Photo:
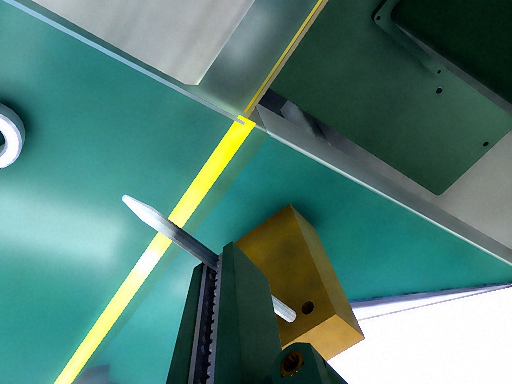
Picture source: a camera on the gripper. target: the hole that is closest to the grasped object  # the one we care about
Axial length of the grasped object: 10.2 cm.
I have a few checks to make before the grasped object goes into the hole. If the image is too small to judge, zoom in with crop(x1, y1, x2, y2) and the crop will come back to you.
crop(240, 250, 340, 350)
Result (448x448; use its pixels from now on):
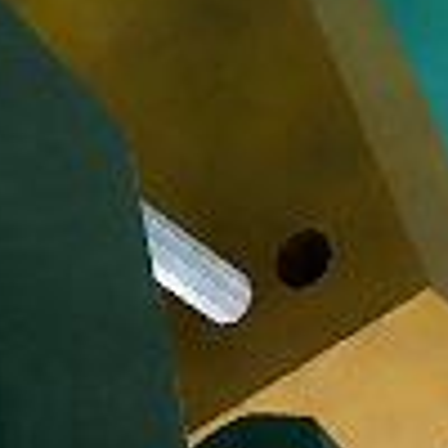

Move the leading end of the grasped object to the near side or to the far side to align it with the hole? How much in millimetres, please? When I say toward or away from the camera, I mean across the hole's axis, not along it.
Near side, 4 mm

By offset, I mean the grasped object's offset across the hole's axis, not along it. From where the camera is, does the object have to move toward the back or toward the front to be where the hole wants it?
front

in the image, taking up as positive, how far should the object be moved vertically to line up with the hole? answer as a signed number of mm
+8 mm

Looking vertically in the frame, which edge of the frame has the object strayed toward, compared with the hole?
The bottom edge

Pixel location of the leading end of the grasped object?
(234, 301)

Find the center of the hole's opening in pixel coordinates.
(303, 259)

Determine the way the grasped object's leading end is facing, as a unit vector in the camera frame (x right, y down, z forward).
[0.58, 0.55, 0.61]

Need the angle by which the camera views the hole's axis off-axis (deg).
40°

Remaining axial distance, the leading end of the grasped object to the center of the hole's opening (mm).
1 mm

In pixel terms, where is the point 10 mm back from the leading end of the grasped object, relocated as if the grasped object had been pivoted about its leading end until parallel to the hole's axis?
(179, 262)

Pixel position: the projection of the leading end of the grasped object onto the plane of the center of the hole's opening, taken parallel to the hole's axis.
(238, 304)
